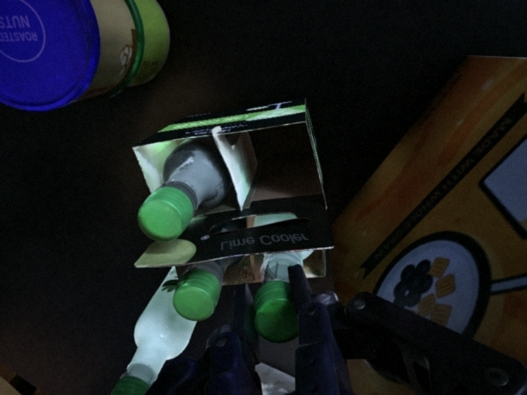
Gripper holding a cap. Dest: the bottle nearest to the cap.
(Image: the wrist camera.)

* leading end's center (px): (277, 301)
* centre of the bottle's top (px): (280, 292)
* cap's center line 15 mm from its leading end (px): (279, 319)
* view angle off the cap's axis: 32°
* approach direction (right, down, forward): [0.11, -0.39, 0.92]
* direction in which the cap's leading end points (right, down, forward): [-0.01, -0.27, 0.96]
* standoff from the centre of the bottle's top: 7.4 mm
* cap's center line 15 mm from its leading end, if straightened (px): (275, 322)
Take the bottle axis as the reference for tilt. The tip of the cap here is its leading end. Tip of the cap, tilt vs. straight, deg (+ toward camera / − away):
-8°
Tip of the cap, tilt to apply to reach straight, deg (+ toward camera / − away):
8°
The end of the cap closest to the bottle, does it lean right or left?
It leans left.
